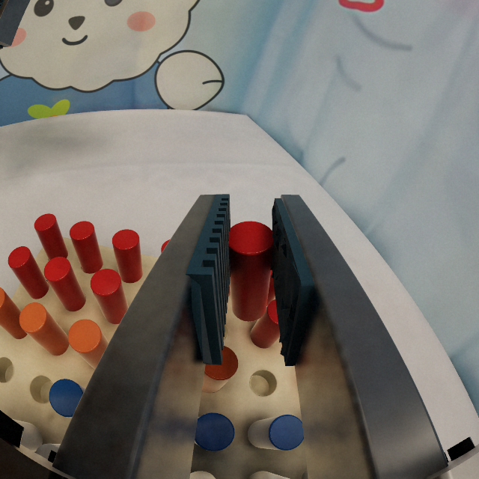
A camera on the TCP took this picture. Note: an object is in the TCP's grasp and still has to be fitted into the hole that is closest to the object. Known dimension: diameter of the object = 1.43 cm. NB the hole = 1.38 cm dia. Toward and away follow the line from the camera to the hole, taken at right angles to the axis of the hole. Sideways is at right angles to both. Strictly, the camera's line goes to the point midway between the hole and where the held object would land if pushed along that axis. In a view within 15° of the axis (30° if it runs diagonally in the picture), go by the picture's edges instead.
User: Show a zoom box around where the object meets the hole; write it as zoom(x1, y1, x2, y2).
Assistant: zoom(180, 210, 370, 400)
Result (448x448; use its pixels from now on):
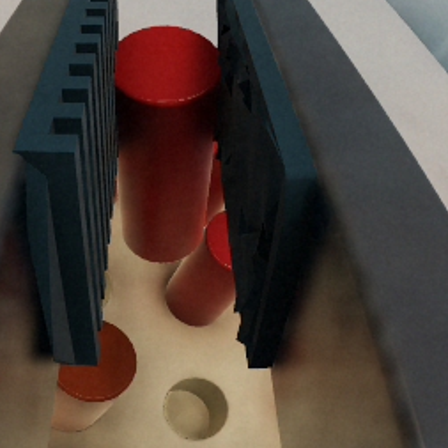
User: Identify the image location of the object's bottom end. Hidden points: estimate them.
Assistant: (162, 228)
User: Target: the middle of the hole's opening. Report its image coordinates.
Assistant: (80, 284)
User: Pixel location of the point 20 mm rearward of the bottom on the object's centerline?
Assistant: (163, 160)
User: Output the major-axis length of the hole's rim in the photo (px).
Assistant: 63
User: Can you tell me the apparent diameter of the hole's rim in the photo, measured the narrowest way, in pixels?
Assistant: 56
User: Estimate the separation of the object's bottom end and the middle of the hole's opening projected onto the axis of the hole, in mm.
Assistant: 32.2
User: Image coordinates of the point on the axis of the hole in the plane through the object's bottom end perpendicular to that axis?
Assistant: (107, 211)
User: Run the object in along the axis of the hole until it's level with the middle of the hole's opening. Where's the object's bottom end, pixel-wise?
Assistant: (124, 297)
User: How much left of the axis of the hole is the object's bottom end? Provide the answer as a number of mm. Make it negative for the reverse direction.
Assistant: -10.0
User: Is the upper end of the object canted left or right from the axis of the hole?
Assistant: left
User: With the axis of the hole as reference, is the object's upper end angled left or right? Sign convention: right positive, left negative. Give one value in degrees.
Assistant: -14
